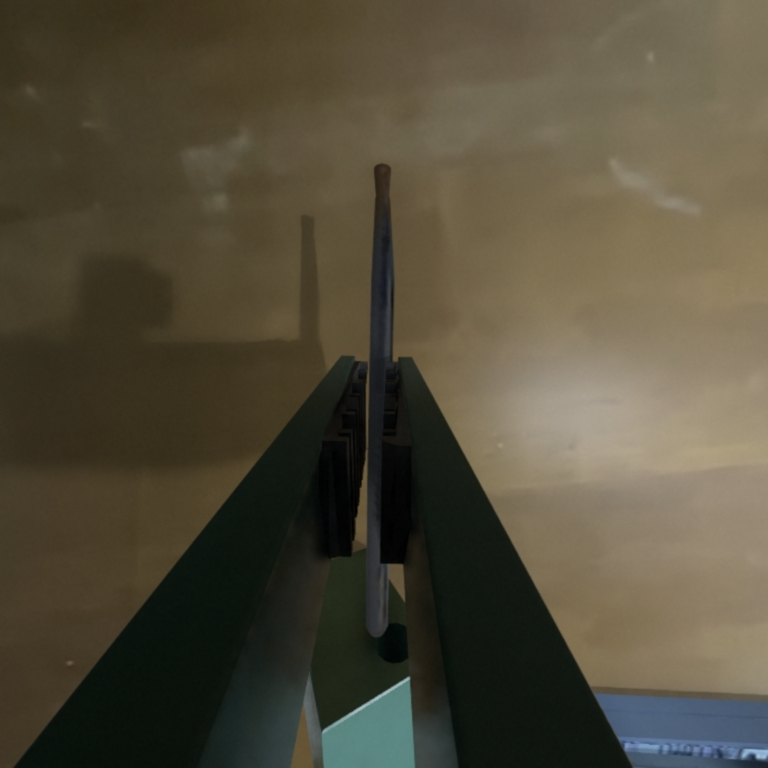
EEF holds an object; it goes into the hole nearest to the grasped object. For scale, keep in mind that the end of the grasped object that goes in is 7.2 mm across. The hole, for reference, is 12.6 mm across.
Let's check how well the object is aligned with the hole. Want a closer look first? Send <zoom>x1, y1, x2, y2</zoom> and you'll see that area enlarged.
<zoom>280, 550, 470, 740</zoom>
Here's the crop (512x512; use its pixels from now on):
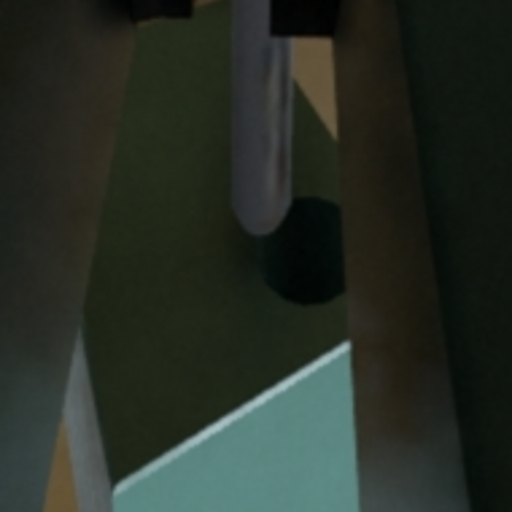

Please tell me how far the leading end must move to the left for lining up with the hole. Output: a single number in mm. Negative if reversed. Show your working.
Leading end at (260, 214), hole at (309, 247)
Gap along the axis ≈ 1.8 mm
Pushed straight in, it lands at (261, 228)
Its miss has a component of 47.3 px to the left
Scale that way ≈ 8.37 px/mm
Offset = 47.3 / 8.37 = 5.7 mm
Answer: -5.7

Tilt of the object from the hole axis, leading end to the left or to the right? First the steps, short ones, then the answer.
Leading end at (260, 214)
20 mm back along its center line: (262, 58)
If it were straight, that would be at (252, 57)
The difference has a component of 9.5 px to the right
At about 8.41 px/mm, that's 9.5 / 8.41 = 1.1 mm
Its back end leans asin(1.1 / 20) = 3° that way, so its leading end points to the left
Answer: Left

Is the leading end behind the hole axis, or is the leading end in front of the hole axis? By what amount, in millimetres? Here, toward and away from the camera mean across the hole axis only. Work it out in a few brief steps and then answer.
Leading end at (260, 214), hole at (309, 247)
Gap along the axis ≈ 1.8 mm
Pushed straight in, it lands at (261, 228)
Its miss has a component of 22.6 px away from the viewer
Scale that way ≈ 8.34 px/mm
Offset = 22.6 / 8.34 = 2.7 mm
Answer: Behind, 2.7 mm
